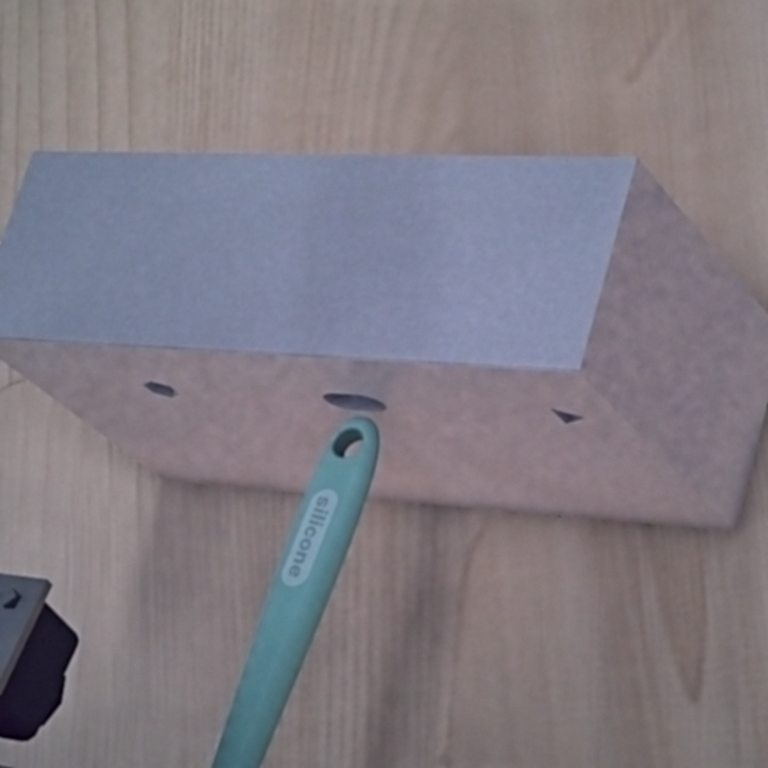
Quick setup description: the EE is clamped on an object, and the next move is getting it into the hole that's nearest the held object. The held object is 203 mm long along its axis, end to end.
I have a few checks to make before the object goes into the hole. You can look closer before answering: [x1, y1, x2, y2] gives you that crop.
[180, 350, 470, 640]
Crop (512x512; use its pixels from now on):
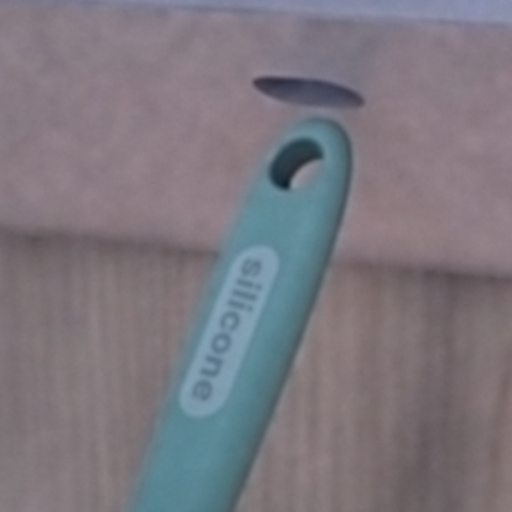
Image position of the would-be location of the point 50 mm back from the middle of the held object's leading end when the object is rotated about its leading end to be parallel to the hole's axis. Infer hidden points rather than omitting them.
(217, 487)
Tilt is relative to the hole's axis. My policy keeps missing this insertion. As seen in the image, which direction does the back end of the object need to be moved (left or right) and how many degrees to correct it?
Right, 3.6 degrees
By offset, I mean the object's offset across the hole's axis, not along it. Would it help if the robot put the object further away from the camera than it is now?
No
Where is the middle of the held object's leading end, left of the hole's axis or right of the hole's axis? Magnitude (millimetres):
right, 3 mm
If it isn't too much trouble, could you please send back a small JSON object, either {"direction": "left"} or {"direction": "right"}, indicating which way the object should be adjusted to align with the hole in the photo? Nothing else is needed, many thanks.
{"direction": "left"}
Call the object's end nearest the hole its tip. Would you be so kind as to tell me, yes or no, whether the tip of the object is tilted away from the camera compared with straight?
Yes
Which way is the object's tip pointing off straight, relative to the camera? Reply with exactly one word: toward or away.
away
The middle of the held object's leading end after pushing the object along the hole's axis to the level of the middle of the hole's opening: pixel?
(331, 102)
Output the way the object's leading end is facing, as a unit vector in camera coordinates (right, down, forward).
[0.32, -0.86, 0.40]
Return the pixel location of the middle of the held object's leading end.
(326, 120)
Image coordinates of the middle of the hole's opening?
(308, 92)
